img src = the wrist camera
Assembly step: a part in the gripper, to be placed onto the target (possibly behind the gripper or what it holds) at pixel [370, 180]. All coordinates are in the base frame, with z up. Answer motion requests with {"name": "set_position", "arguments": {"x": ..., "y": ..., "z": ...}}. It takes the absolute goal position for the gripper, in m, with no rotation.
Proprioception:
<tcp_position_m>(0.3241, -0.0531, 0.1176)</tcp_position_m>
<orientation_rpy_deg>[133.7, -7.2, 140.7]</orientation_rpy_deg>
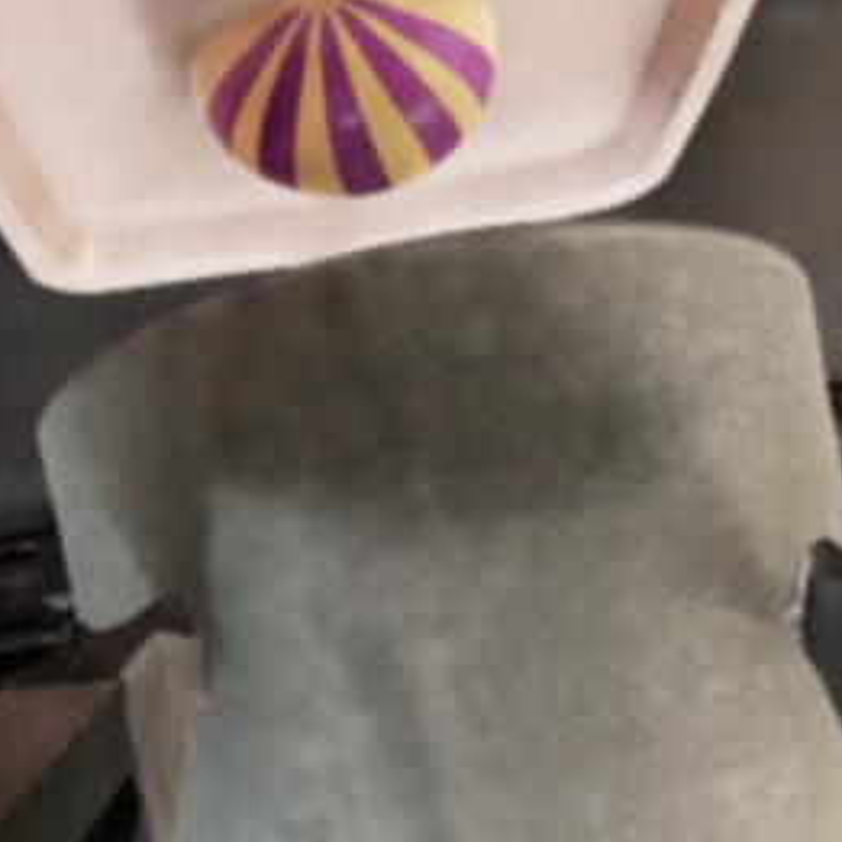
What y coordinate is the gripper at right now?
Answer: -0.0531 m
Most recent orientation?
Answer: [133.7, -7.2, 140.7]
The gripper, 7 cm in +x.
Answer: {"name": "set_position", "arguments": {"x": 0.3941, "y": -0.0531, "z": 0.1176}}
